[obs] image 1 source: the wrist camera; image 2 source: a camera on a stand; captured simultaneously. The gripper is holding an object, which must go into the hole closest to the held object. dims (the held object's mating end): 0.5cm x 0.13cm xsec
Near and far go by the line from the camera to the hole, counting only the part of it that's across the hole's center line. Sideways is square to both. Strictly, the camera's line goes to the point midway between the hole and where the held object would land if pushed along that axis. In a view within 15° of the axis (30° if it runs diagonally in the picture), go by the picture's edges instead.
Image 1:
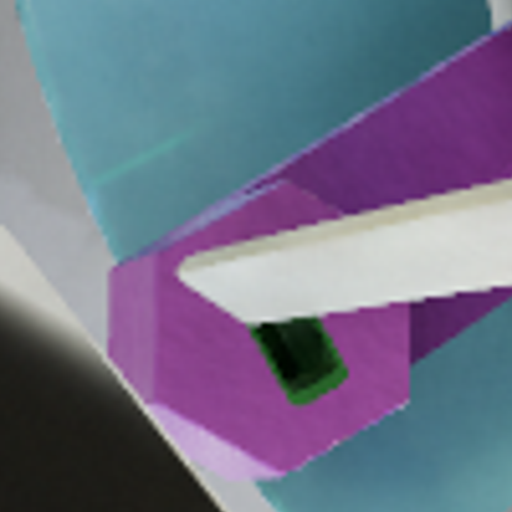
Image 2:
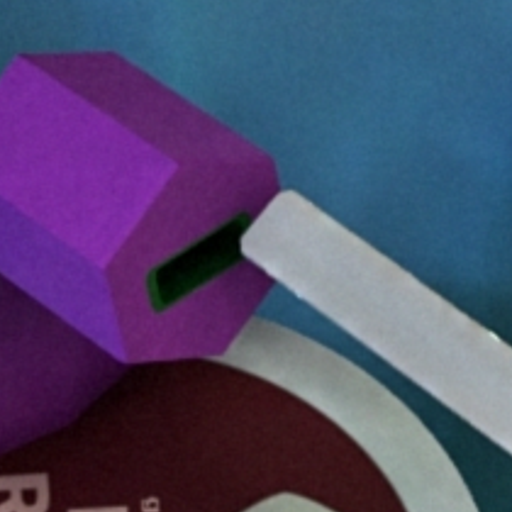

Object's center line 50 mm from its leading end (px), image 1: [477, 247]
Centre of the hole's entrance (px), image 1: [285, 327]

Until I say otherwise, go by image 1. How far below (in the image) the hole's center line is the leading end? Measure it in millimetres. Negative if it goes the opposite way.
-1.7
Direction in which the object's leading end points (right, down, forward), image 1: [-0.38, 0.14, 0.92]
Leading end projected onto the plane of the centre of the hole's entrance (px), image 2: [238, 202]
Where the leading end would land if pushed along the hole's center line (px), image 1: [210, 293]

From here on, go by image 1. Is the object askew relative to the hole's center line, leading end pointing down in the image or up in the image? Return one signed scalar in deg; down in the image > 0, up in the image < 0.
-1
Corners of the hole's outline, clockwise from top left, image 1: [230, 285], [278, 257], [340, 368], [293, 396]
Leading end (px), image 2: [265, 220]
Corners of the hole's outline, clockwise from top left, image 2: [153, 271], [239, 217], [247, 252], [162, 307]
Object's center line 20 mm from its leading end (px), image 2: [474, 378]
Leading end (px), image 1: [219, 290]
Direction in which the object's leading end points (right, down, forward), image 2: [-0.62, -0.46, 0.63]
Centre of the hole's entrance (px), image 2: [201, 262]

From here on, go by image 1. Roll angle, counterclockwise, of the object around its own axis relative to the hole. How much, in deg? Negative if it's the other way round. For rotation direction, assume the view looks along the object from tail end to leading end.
+27
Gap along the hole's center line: 2.6 mm
